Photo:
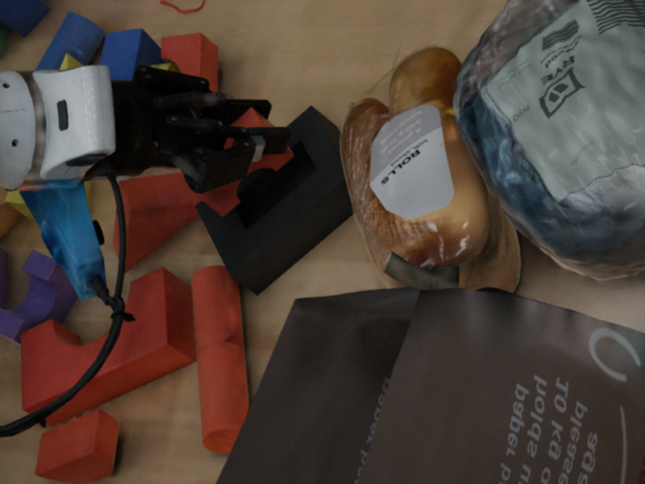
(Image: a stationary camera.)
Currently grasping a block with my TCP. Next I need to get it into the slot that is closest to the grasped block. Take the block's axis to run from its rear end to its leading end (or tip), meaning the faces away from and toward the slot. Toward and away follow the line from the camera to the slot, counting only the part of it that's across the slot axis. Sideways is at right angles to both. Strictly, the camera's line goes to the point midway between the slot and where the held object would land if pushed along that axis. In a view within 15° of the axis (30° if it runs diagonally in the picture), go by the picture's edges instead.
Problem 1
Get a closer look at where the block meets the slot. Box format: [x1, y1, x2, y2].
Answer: [170, 80, 380, 290]
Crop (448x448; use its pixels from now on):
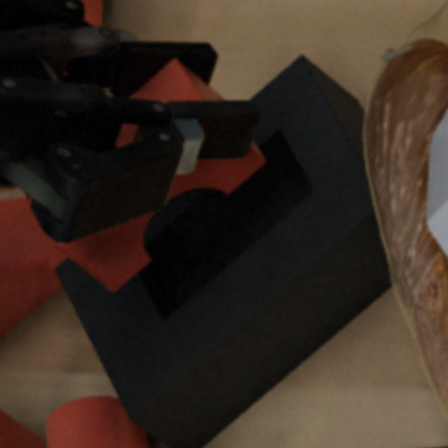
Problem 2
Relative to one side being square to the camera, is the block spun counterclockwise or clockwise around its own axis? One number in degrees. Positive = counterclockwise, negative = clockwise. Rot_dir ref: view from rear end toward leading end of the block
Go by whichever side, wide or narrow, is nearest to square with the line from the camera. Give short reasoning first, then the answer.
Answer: Across its leading end, its midline runs from [94, 262] to [247, 131]
Square to the camera, that would run from [104, 275] to [236, 119]
So it's rolled about 13° clockwise
Answer: -13
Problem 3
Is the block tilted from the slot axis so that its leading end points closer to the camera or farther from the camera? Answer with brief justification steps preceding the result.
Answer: If it were straight, the block would be seen about 48° from end-on
It's seen about 44° from end-on
Its rear end leans 48 - 44 = 4° closer to the camera, so its leading end points farther from the camera
Answer: farther
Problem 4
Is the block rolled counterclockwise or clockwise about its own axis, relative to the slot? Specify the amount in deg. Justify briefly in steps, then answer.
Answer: Across its leading end, its midline runs from [94, 262] to [247, 131]
Matched to the slot, that would run from [92, 259] to [249, 134]
So it's rolled about 3° counterclockwise
Answer: counterclockwise, 3 degrees
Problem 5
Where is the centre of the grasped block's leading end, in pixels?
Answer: [170, 197]
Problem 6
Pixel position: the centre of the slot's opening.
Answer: [221, 224]
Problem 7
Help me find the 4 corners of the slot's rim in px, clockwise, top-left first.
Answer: [129, 258], [279, 128], [314, 191], [162, 321]
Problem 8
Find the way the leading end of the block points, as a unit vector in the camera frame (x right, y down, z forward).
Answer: [0.51, 0.43, 0.75]
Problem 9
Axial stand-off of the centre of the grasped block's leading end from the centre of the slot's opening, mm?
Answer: 28.5 mm
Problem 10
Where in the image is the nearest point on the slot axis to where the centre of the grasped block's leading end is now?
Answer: [176, 190]
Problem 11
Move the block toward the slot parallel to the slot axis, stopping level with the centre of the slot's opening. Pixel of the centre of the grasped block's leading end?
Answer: [216, 232]
